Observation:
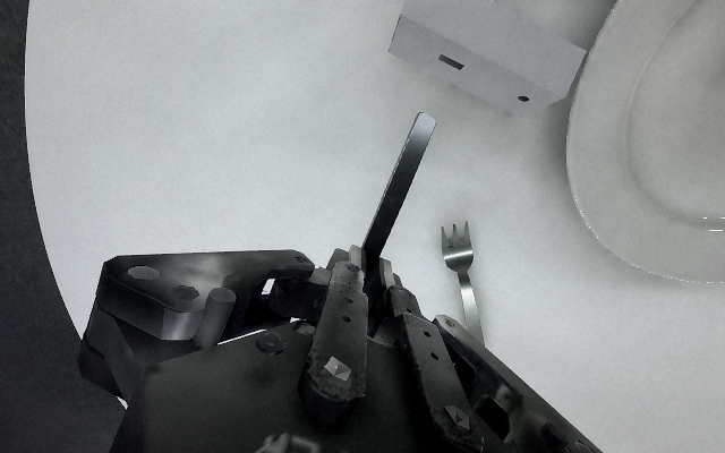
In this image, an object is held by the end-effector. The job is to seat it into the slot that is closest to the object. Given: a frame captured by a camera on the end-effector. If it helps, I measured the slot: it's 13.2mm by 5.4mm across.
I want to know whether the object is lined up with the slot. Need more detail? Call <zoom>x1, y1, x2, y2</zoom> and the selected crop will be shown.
<zoom>360, 30, 520, 190</zoom>
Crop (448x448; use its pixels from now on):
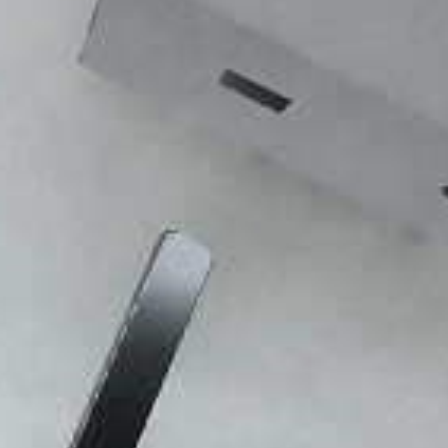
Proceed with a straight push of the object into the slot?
No. Tilt the object's tail end 3° to the far side, pivoting on its leading end. Roll it 11° counterclockwise, as seen from its tail end. Move the object 4 mm to the near side. Then guide it straight in.
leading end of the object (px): (188, 242)
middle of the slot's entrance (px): (254, 91)
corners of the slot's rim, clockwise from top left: (226, 68), (292, 101), (280, 114), (216, 82)
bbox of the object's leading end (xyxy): [160, 225, 217, 258]
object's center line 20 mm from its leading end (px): (146, 340)
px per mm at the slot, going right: 5.6
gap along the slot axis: 28 mm
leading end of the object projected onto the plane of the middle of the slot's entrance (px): (249, 102)
